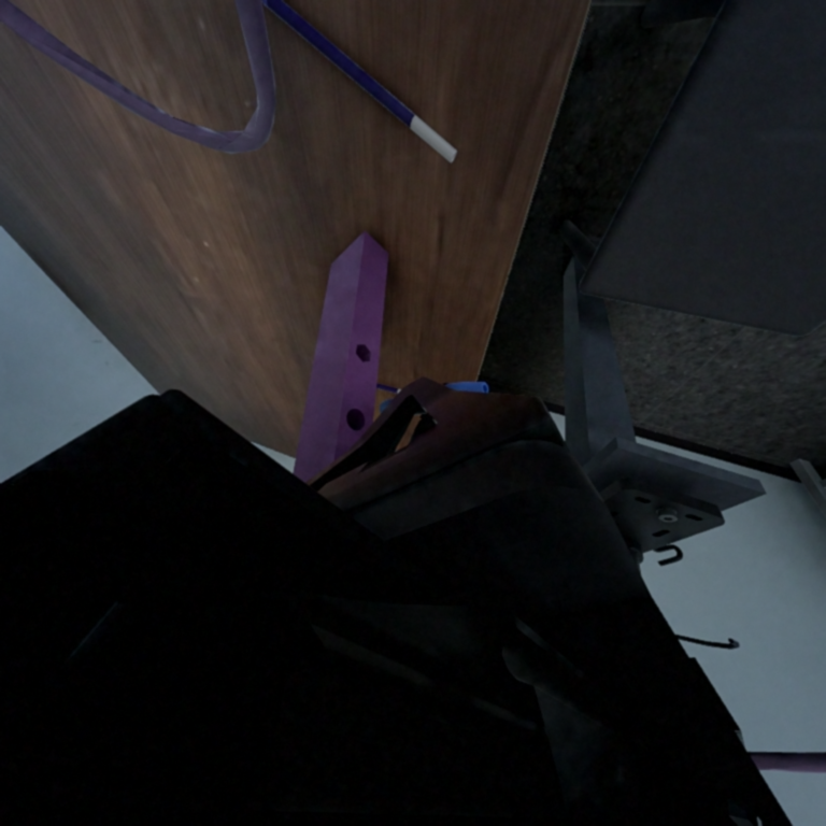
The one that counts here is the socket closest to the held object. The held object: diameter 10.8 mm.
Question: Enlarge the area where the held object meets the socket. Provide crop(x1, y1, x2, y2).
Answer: crop(310, 340, 420, 450)
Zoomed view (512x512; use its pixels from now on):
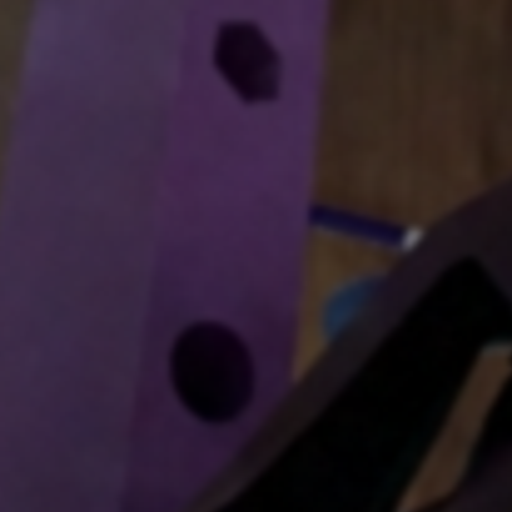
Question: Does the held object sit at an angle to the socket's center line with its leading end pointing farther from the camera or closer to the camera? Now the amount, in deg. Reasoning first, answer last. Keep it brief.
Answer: If it were straight, the held object would be seen about 45° from end-on
It's seen about 39° from end-on
Its back end leans 45 - 39 = 6° closer to the camera, so its leading end points farther from the camera
Answer: Farther, 6 deg
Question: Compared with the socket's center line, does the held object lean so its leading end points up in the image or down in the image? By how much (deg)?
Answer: Up, 3 deg
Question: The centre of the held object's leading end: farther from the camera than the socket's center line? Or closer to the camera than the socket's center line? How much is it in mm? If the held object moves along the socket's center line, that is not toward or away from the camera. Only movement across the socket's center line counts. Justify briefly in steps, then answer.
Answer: Leading end at (354, 324), socket at (214, 371)
Gap along the axis ≈ 20.0 mm
Pushed straight in, it lands at (234, 361)
Its miss has a component of 23.0 px farther from the camera
Scale that way ≈ 6.97 px/mm
Offset = 23.0 / 6.97 = 3.3 mm
Answer: Farther, 3.3 mm
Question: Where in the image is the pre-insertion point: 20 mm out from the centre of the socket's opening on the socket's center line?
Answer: (333, 335)
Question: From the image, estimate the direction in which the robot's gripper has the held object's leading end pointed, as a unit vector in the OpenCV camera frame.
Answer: [-0.69, 0.12, 0.71]
